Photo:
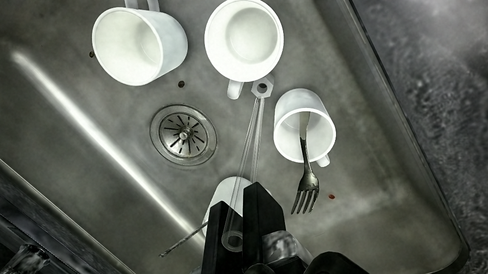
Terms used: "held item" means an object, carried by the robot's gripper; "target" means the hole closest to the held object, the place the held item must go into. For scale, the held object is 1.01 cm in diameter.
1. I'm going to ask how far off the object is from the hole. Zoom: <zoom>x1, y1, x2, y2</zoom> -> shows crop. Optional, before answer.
<zoom>220, 50, 320, 150</zoom>
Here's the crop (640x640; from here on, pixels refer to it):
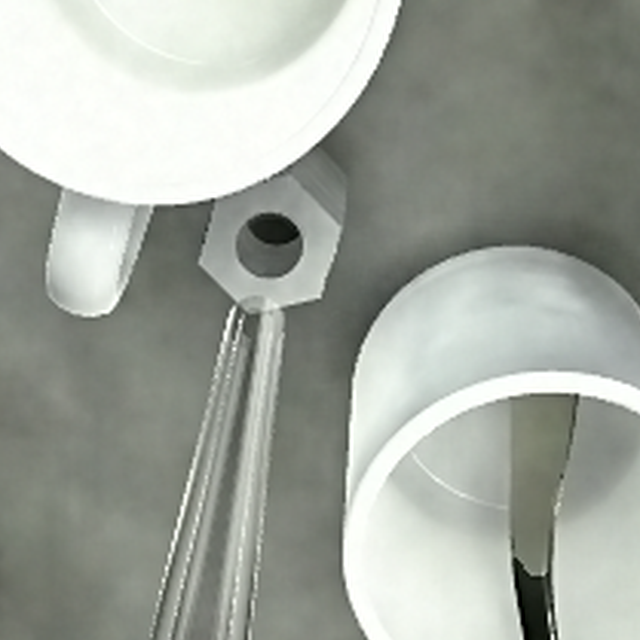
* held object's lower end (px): (256,323)
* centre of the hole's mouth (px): (269,246)
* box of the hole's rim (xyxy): [235, 212, 302, 278]
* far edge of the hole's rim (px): (261,278)
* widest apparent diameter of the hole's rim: 67 px
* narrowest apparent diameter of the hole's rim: 66 px
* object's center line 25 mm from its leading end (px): (249,361)
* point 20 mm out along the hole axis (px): (262,274)
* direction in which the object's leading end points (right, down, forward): [0.11, -0.39, 0.92]
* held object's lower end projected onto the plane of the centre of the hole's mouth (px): (265,285)
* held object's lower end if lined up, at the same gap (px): (260,281)
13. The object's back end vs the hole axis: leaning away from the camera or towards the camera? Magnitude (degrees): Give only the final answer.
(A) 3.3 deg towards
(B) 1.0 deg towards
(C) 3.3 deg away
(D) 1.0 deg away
A
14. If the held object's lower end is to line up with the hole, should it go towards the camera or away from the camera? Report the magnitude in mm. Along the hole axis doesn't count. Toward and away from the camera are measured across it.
7.8 mm towards
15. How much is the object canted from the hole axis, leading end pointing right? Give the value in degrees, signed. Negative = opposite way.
-0.7
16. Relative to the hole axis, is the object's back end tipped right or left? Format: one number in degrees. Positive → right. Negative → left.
0.7
